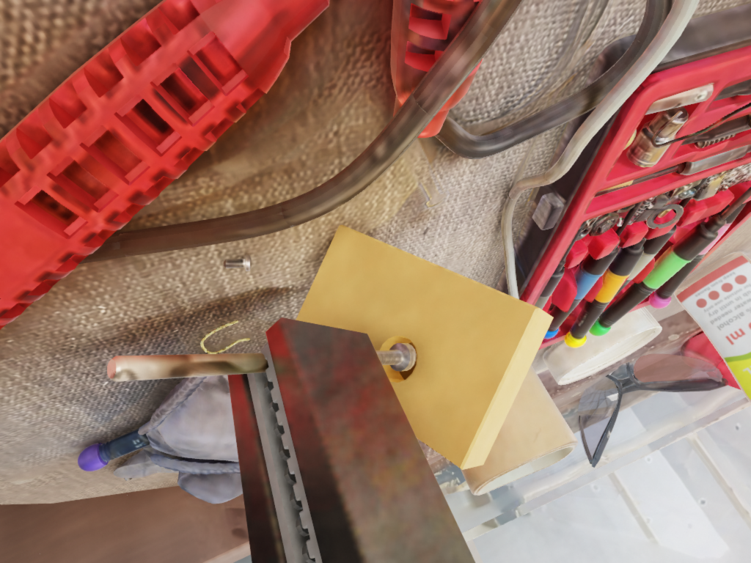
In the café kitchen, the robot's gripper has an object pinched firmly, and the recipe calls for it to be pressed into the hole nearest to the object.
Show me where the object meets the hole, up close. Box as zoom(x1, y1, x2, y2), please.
zoom(350, 280, 490, 420)
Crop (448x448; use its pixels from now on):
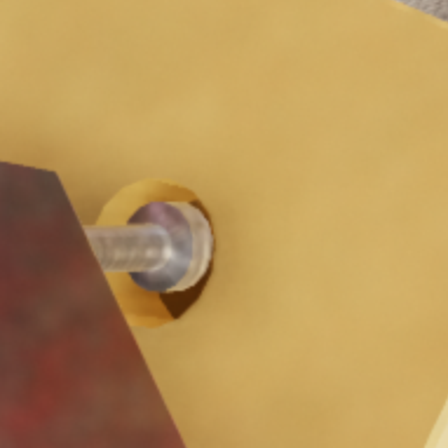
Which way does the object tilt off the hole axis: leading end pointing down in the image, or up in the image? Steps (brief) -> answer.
Leading end at x=183, y=245
10 mm back along its center line: x=108, y=248
If it were straight, that would be at x=119, y=233
The difference has a component of 17.3 px down in the image
At about 13.35 px/mm, that's 17.3 / 13.35 = 1.3 mm
Its back end leans asin(1.3 / 10) = 7° that way, so its leading end points up in the image
Answer: up
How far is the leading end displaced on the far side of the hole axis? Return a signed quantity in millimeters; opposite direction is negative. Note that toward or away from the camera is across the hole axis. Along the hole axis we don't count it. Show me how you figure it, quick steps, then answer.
Leading end at x=183, y=245, hole at x=151, y=252
Gap along the axis ≈ 6.2 mm
Pushed straight in, it lands at x=218, y=252
Its miss has a component of 66.6 px towards the camera
Scale that way ≈ 10.3 px/mm
Offset = 66.6 / 10.3 = 6.5 mm
Answer: -6.5
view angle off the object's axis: 34°
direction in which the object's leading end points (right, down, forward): [0.62, 0.10, 0.78]
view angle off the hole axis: 30°
